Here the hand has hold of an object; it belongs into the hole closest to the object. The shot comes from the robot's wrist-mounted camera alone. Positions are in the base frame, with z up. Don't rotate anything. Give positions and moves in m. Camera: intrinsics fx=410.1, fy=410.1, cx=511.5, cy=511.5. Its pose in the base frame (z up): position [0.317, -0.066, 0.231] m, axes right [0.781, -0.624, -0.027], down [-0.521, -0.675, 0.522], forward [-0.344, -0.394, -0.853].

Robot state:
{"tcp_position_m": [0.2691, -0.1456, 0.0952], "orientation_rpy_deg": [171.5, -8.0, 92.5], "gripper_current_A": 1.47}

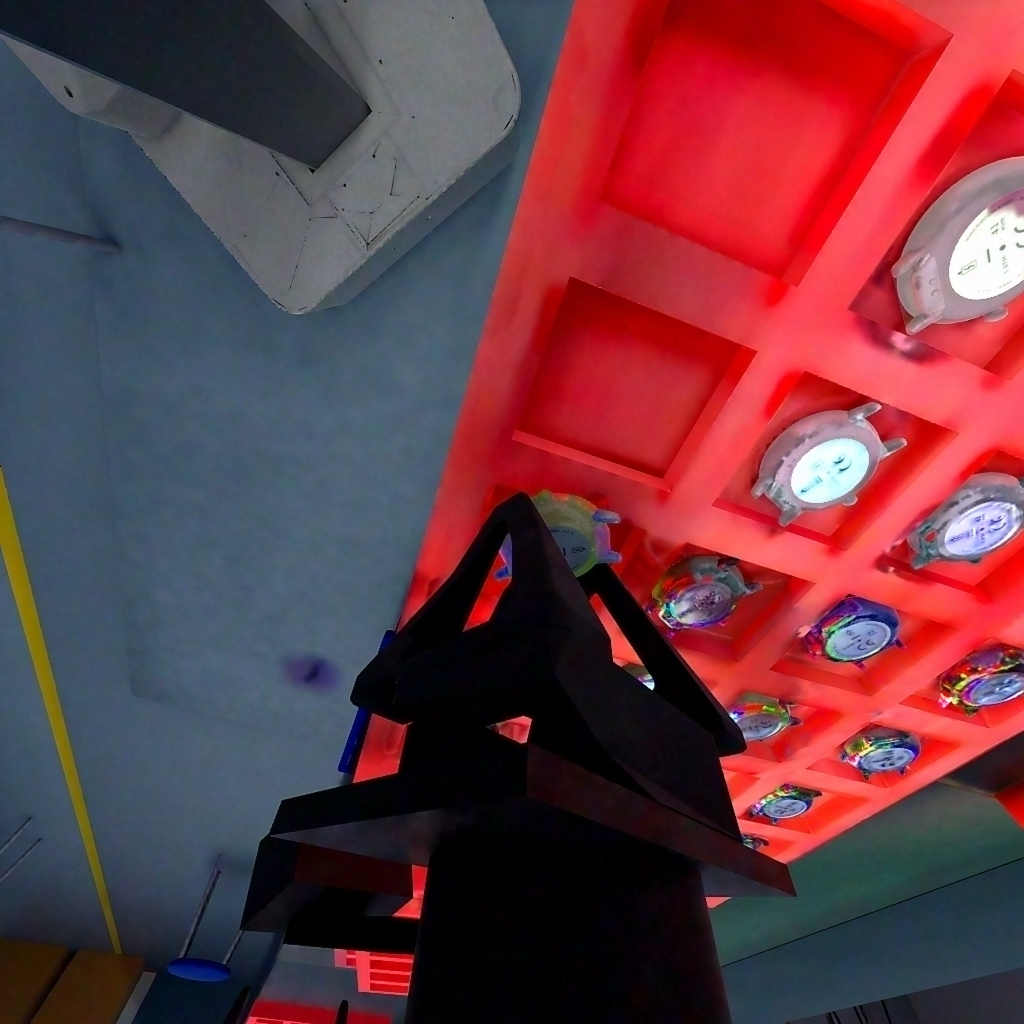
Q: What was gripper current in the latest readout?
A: 1.47 A

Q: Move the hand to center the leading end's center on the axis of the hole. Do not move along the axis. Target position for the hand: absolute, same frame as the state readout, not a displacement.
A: [0.2556, -0.1631, 0.0952]
